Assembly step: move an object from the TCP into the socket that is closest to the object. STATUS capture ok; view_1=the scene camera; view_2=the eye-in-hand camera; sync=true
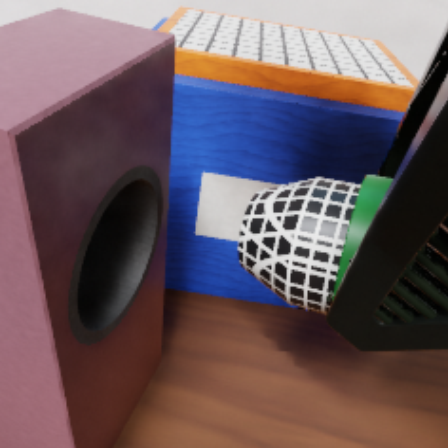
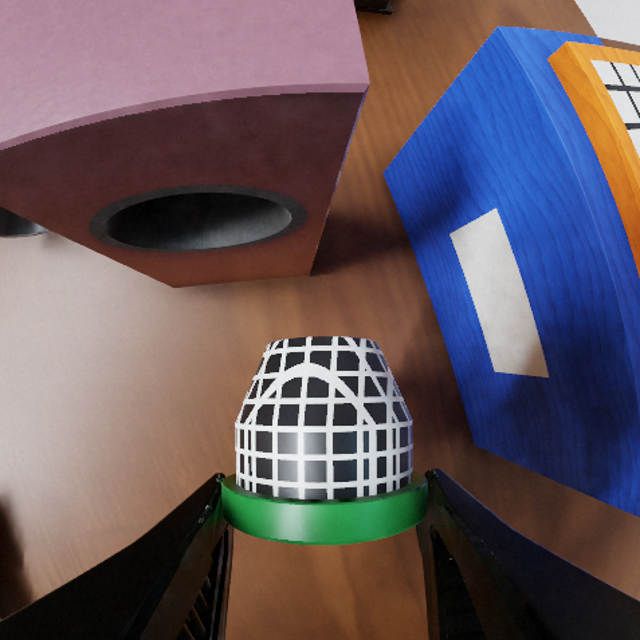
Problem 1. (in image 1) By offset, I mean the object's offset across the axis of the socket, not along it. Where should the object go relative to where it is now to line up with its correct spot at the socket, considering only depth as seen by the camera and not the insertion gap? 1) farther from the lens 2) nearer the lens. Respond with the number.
2
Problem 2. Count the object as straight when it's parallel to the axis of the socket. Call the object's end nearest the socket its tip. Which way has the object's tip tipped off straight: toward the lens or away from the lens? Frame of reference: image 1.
Away from the lens, by 9°.
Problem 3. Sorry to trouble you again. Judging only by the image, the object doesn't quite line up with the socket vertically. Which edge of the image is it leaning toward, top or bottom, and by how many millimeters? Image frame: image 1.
Top, 19.1 mm
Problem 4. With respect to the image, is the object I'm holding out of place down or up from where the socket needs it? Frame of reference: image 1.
up
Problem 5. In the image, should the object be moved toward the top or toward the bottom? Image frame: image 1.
Bottom
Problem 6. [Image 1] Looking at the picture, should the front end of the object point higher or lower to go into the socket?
higher
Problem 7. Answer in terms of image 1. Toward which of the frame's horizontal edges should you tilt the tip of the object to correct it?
Toward the top edge
